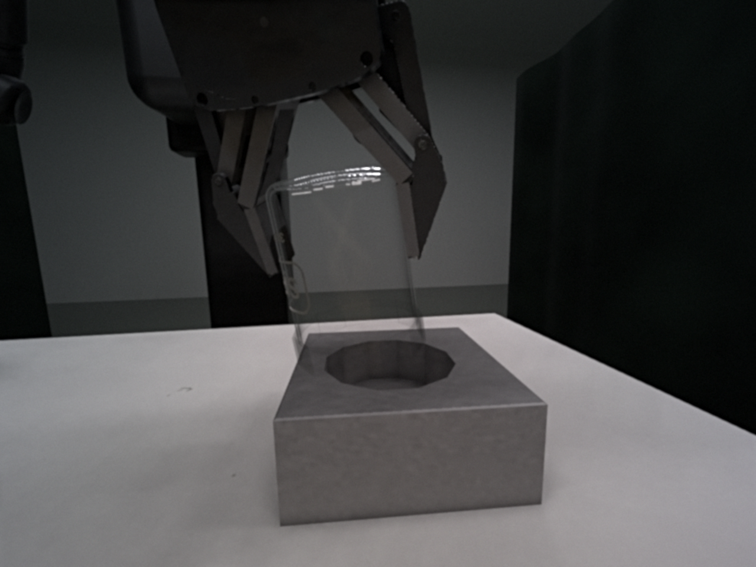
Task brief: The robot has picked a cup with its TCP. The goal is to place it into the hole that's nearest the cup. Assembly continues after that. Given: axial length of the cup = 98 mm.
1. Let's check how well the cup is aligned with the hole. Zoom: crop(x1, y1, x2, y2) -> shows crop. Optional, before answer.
crop(220, 110, 600, 490)
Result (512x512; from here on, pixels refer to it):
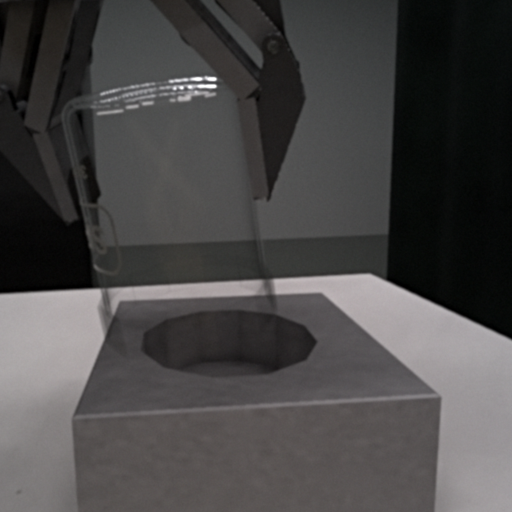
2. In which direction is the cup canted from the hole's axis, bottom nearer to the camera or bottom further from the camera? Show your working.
If it were straight, the cup would be seen about 71° from end-on
It's seen about 66° from end-on
Its tail end leans 71 - 66 = 5° nearer to the camera, so its bottom points further from the camera
Answer: further
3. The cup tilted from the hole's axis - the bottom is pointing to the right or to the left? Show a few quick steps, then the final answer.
Bottom at x=191, y=317
50 mm back along its center line: x=172, y=208
If it were straight, that would be at x=188, y=205
The difference has a component of 15.6 px to the left
At about 2.36 px/mm, that's 15.6 / 2.36 = 6.6 mm
Its tail end leans asin(6.6 / 50) = 8° that way, so its bottom points to the right
Answer: right
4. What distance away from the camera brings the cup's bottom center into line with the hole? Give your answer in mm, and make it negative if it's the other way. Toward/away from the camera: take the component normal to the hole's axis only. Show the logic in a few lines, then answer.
Bottom at x=191, y=317, hole at x=227, y=337
Gap along the axis ≈ 8.4 mm
Pushed straight in, it lands at x=191, y=335
Its miss has a component of 2.7 px further from the camera
Scale that way ≈ 0.84 px/mm
Offset = 2.7 / 0.84 = 3.2 mm
Answer: -3.2
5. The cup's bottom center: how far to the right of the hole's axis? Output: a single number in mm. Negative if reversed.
-16.0
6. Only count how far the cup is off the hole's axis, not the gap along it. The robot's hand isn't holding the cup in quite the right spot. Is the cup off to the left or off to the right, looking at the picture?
It's off to the left.
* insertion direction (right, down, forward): [0.02, 0.99, 0.15]
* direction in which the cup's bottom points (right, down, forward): [0.15, 0.96, 0.25]
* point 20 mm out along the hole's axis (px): x=227, y=293
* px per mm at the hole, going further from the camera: 0.9
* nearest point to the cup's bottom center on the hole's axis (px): x=227, y=319
